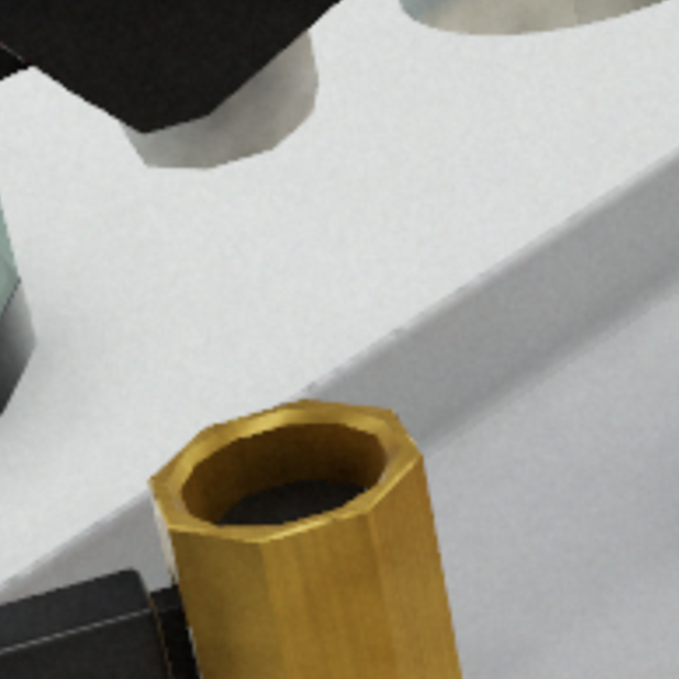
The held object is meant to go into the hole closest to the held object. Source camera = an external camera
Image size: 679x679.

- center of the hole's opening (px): (281, 466)
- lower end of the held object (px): (221, 130)
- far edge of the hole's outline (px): (271, 416)
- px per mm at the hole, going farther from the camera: 5.4
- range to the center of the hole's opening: 28.1 cm
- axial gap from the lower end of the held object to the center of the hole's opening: 33.8 mm
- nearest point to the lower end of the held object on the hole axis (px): (211, 122)
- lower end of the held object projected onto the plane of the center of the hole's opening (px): (292, 475)
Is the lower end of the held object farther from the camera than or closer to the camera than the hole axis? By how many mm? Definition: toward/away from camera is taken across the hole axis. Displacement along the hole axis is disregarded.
2.1 mm closer
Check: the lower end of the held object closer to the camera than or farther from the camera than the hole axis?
closer
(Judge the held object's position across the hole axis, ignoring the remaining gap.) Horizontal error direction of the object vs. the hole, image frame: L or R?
R
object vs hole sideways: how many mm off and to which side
0.7 mm, right
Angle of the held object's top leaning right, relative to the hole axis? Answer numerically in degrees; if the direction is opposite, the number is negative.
0
